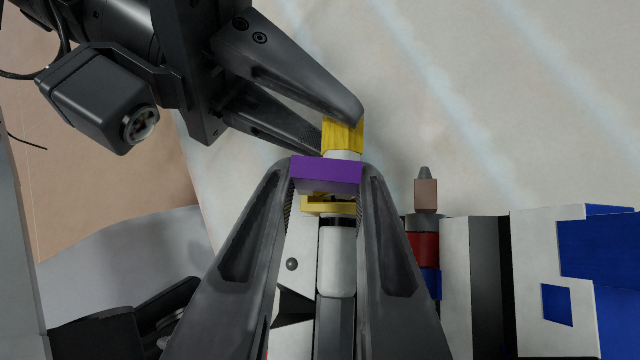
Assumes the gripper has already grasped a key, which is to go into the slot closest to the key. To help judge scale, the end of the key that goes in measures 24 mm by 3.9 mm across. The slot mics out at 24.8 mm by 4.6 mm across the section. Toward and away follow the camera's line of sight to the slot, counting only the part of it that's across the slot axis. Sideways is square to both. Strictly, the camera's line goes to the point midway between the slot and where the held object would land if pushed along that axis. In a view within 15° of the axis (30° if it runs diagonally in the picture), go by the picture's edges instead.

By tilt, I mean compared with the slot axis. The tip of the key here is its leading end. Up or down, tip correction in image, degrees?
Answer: Up 10°
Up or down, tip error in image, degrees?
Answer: Down 10°
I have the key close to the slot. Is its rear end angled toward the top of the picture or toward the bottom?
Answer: Top
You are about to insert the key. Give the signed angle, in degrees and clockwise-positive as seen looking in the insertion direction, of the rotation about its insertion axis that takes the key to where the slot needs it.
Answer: -2°
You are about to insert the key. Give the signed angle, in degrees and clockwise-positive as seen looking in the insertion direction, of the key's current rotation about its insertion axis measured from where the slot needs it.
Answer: +2°
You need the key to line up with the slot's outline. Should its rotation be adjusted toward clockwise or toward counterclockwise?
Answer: It should be adjusted toward counterclockwise.
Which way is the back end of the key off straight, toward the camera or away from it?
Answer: Toward the camera, by 14°.
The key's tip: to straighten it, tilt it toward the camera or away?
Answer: Toward, by 14°.
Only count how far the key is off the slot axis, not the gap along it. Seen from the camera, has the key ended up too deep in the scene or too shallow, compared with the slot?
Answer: Too deep
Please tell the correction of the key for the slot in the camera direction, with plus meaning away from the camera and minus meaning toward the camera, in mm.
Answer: -2 mm
